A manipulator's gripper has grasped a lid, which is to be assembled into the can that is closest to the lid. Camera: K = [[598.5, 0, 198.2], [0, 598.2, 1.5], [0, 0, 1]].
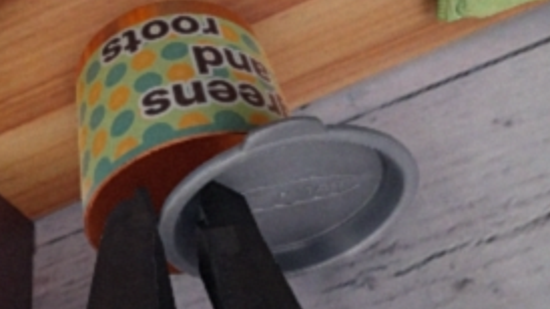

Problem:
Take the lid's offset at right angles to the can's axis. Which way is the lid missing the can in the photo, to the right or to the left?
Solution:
It's missing it to the right.
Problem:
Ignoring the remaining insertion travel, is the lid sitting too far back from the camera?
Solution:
No.
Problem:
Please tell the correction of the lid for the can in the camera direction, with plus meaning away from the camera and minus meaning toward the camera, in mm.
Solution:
+7 mm
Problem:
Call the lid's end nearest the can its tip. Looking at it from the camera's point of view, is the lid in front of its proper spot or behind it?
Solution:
front
